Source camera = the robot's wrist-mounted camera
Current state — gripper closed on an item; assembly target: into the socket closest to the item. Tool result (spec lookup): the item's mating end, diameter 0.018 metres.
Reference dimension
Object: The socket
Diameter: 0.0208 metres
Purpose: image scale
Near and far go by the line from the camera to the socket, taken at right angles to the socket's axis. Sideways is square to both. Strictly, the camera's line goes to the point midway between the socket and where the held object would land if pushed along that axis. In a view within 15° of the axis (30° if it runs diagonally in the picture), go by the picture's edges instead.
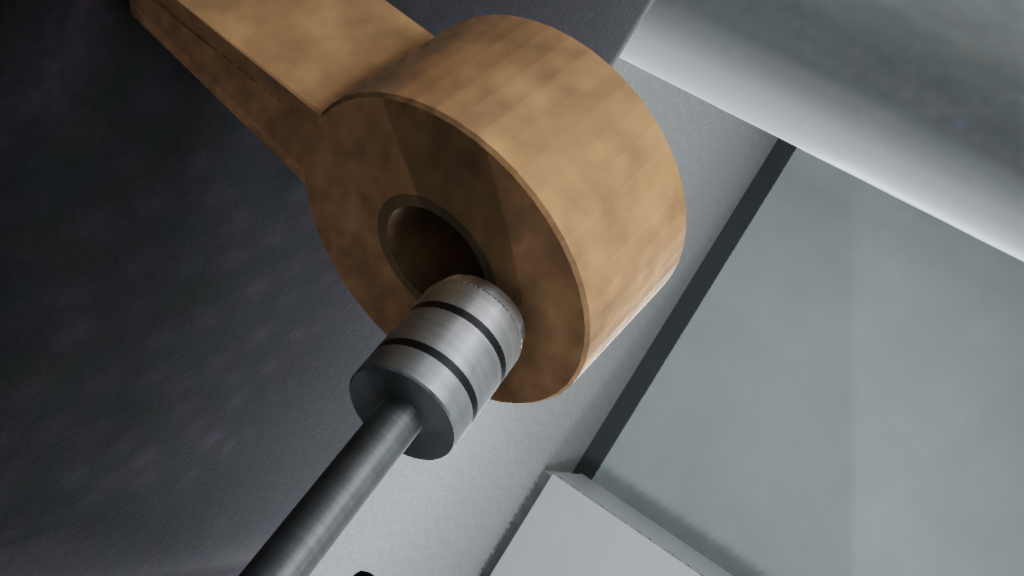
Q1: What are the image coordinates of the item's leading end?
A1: (480, 314)

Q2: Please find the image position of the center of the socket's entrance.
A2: (435, 261)

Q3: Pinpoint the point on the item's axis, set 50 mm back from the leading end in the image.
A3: (293, 552)

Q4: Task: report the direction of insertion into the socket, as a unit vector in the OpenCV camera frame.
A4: [0.60, -0.55, 0.58]

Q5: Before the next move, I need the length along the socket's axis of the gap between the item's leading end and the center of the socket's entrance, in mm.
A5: 3 mm

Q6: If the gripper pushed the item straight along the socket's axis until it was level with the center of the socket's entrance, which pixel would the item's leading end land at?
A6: (490, 305)

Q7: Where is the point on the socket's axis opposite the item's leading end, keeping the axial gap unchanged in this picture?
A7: (424, 269)

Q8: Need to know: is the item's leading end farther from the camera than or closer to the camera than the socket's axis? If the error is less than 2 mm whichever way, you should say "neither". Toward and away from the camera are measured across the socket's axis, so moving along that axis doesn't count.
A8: closer

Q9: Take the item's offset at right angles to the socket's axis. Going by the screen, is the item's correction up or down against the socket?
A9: The correction is up on the screen.

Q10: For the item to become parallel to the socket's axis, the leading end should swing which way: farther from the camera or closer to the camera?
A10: closer

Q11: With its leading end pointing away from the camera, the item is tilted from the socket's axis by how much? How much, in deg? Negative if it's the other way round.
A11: 8

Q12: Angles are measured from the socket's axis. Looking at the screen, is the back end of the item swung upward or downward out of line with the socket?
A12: downward
